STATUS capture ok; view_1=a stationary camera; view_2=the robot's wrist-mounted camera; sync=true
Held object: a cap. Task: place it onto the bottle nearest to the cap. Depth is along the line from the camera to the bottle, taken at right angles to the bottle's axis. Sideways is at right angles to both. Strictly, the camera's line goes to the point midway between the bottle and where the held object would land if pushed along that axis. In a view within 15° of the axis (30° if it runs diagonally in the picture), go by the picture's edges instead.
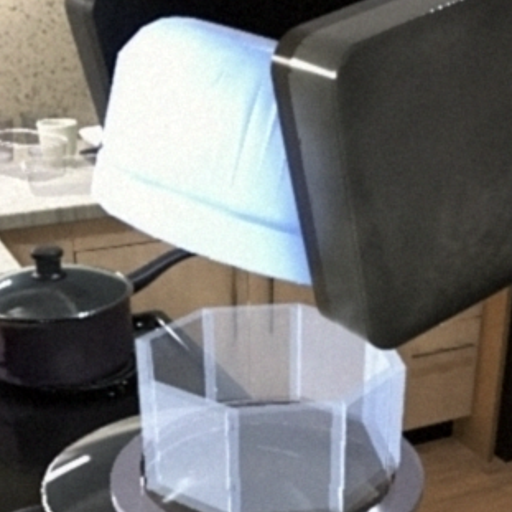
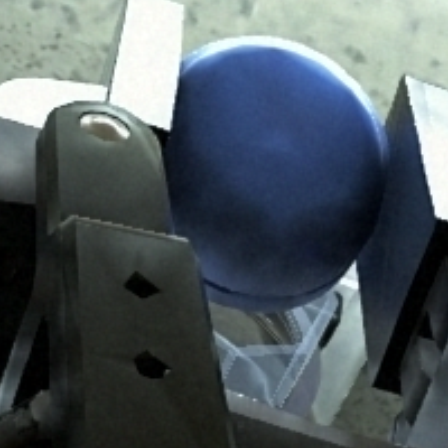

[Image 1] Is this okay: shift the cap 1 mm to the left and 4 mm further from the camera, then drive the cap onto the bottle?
No. Tilt the cap's top 15° to the left and 6° nearer to the camera, pivoting on its bottom. Then make that move, and slide it straight on.
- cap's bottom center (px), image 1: [275, 236]
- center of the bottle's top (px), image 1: [266, 352]
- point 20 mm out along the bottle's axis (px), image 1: [264, 140]
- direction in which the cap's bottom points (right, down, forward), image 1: [-0.26, 0.89, 0.39]
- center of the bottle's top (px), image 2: [241, 271]
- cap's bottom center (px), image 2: [247, 191]
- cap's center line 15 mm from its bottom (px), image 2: [278, 130]
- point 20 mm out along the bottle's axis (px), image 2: [292, 164]
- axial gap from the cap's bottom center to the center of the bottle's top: 12 mm
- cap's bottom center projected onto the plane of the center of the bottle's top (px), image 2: [217, 257]
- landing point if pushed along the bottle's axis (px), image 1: [276, 367]
